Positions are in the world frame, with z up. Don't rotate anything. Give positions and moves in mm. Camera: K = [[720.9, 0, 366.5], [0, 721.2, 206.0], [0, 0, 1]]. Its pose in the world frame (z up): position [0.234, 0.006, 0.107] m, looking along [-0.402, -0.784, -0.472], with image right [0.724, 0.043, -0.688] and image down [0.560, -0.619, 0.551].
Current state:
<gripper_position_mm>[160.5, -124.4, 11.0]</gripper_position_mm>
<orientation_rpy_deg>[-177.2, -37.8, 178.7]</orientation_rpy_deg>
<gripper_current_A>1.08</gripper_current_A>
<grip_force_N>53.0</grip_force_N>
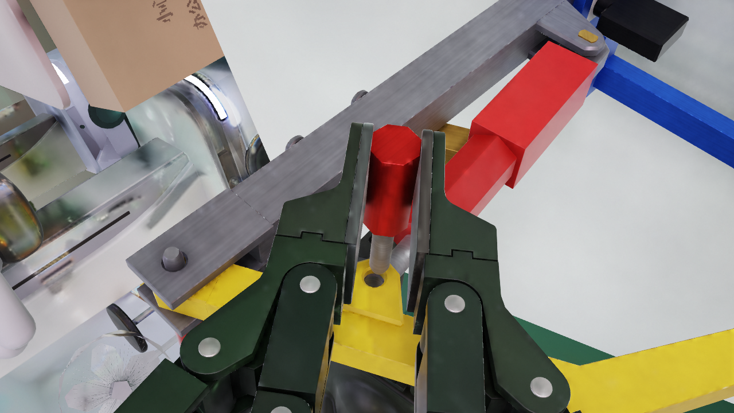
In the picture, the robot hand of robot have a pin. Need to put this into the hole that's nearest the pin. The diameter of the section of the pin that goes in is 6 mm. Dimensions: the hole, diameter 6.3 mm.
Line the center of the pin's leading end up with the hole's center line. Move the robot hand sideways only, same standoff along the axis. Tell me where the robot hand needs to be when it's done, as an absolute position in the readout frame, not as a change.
[158.5, -124.4, 10.0]
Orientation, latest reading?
[-177.2, -37.8, 178.7]
